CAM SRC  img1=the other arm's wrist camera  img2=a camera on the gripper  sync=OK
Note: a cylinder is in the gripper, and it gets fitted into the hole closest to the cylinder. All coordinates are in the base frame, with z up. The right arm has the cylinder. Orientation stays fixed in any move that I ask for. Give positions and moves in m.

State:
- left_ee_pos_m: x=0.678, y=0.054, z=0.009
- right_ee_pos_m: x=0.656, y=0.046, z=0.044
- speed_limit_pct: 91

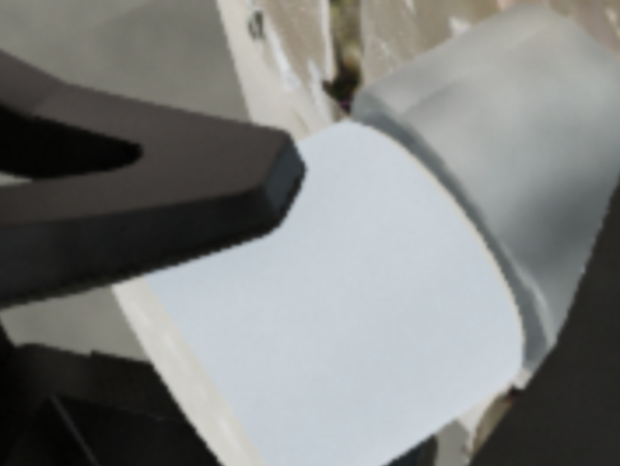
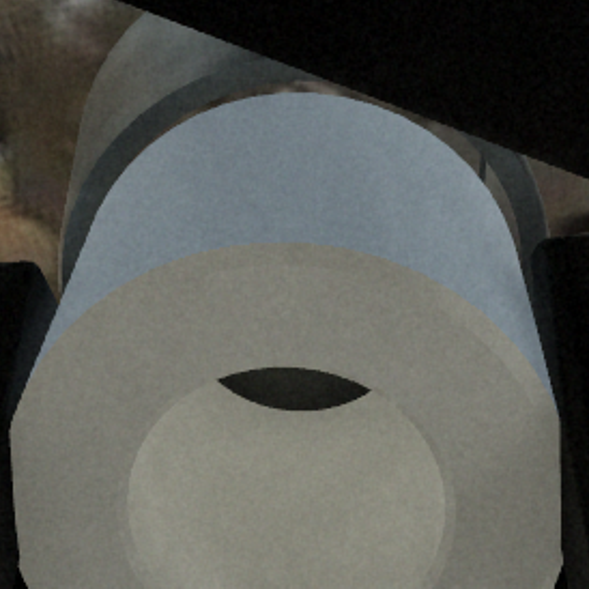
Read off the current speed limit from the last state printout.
91%

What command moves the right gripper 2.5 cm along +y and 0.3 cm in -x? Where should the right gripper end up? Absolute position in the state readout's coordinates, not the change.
x=0.653, y=0.071, z=0.044
